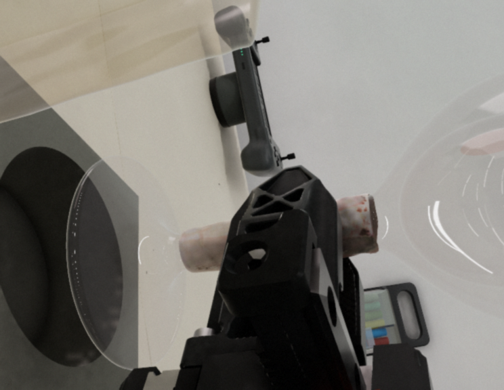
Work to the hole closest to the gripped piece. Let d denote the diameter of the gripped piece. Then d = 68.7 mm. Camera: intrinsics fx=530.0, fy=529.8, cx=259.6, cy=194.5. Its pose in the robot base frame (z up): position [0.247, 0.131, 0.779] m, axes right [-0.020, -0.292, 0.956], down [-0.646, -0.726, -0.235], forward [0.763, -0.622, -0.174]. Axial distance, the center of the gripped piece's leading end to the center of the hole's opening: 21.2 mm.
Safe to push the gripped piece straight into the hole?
No. Tilt the gripped piece's back end 4° up in the image and 6° farther from the camera, pivoting on its leading end. Shift the gripped piece 7.0 mm up in the image. Then slide it straight in.
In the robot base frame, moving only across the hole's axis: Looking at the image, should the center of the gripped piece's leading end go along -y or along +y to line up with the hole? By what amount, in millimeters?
+y, 5.7 mm
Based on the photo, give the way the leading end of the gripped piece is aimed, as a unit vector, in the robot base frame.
[0.12, -0.02, -0.99]
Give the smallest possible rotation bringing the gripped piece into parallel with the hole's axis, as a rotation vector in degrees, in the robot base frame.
[1, 7, 0]
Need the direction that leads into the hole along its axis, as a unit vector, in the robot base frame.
[0.00, 0.00, -1.00]
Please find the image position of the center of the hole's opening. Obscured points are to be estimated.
[69, 253]
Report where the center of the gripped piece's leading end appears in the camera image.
[133, 259]
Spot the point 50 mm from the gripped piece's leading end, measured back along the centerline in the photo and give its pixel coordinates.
[280, 236]
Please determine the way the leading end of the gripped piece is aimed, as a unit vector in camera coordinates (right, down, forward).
[-0.94, 0.17, 0.28]
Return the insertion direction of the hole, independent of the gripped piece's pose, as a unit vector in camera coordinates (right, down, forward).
[-0.96, 0.23, 0.17]
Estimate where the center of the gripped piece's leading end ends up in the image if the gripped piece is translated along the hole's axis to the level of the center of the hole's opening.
[75, 273]
